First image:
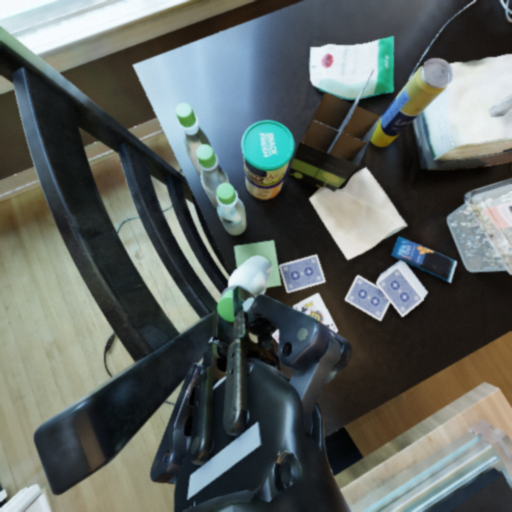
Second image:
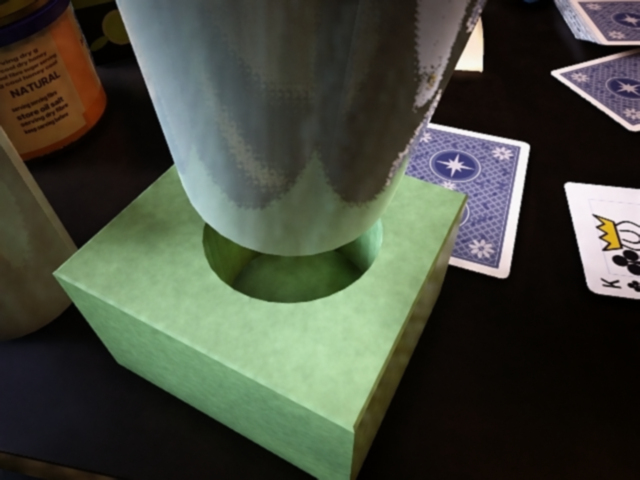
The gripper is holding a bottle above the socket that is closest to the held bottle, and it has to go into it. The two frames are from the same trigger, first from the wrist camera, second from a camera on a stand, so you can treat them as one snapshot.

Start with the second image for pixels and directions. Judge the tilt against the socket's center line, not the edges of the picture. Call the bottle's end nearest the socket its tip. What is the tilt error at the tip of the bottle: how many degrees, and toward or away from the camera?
18.6° away from the camera
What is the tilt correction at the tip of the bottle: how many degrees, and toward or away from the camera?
18.6° toward the camera
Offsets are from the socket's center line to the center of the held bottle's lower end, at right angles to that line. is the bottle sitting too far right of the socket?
yes
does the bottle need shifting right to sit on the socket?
no
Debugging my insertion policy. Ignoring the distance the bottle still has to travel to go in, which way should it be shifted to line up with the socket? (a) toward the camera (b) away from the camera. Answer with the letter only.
b
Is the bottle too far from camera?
No
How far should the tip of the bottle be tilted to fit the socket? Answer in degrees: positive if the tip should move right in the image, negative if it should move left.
+4.1°
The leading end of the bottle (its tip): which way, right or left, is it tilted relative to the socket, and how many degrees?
Left, 4.1°
